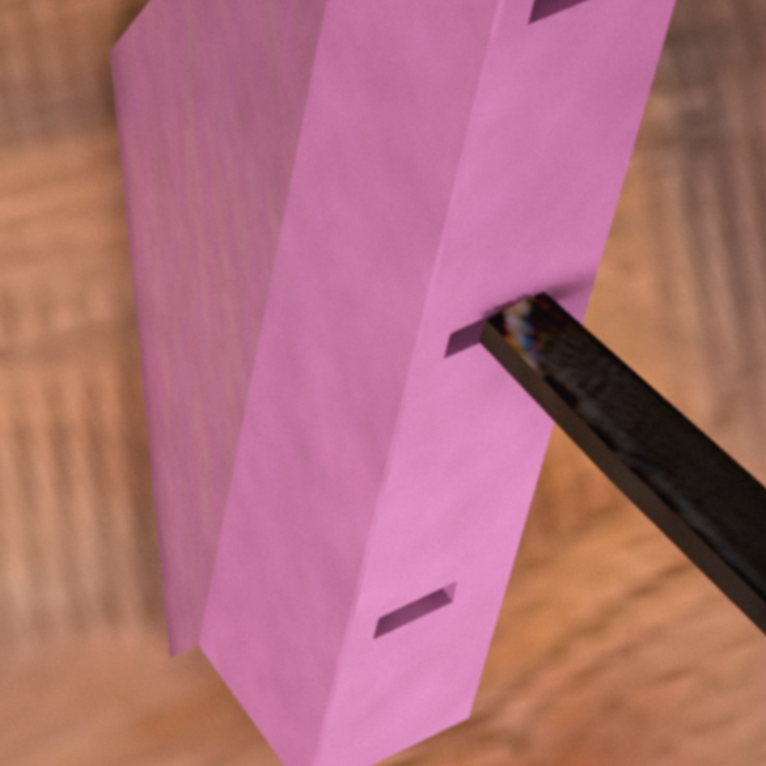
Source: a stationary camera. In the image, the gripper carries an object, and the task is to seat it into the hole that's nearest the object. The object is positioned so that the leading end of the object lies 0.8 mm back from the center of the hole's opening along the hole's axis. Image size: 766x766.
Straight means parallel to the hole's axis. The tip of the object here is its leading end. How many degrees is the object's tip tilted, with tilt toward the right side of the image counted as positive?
-7°
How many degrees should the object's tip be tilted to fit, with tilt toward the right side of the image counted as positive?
7°
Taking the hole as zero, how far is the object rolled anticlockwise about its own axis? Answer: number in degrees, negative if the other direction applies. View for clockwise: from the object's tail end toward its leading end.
-8
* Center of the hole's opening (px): x=490, y=326
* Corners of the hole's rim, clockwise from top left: x=449, y=333, x=536, y=294, x=529, y=321, x=443, y=359
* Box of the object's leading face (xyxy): [477, 289, 544, 342]
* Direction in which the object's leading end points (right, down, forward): [-0.66, -0.65, 0.38]
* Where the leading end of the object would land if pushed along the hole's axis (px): x=507, y=310
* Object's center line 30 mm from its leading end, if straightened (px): x=668, y=516
